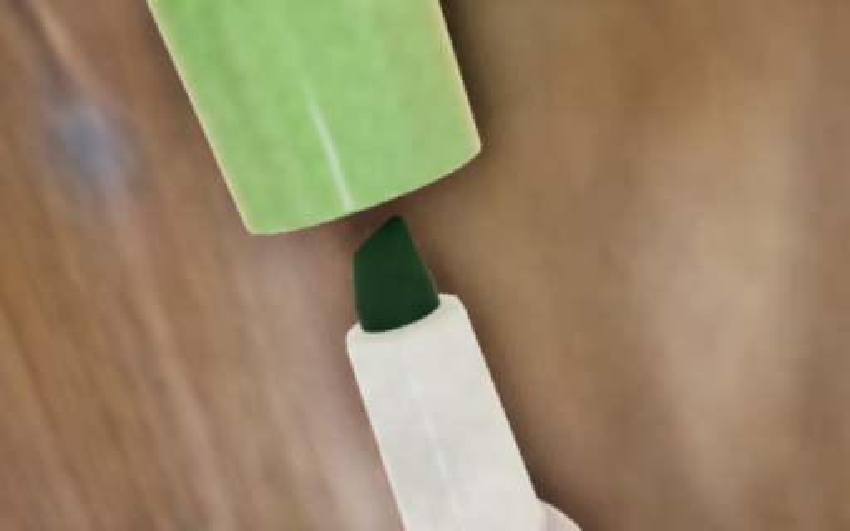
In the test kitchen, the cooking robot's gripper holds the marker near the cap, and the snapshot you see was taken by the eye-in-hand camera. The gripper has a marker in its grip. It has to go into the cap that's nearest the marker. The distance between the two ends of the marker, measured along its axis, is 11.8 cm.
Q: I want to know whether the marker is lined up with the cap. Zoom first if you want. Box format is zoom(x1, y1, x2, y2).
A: zoom(120, 20, 630, 530)
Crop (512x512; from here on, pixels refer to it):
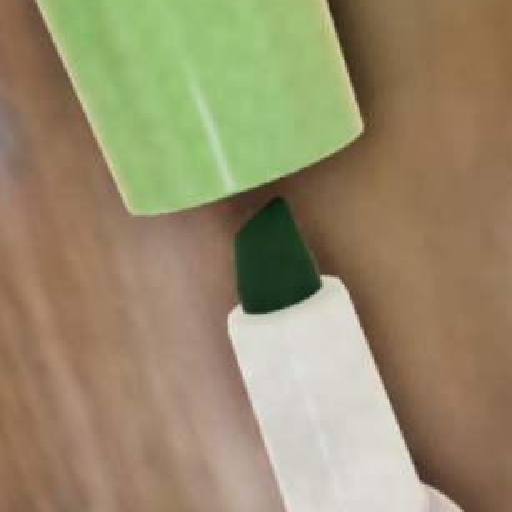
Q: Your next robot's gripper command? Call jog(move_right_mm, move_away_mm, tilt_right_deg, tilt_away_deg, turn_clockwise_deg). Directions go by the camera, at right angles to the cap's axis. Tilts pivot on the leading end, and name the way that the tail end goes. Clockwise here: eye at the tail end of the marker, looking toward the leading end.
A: jog(-0.2, 1.7, 1, 0, 0)
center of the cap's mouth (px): [246, 169]
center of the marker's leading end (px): [260, 199]
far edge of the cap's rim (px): [242, 156]
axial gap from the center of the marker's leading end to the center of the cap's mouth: 1.8 mm
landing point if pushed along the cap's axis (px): [250, 171]
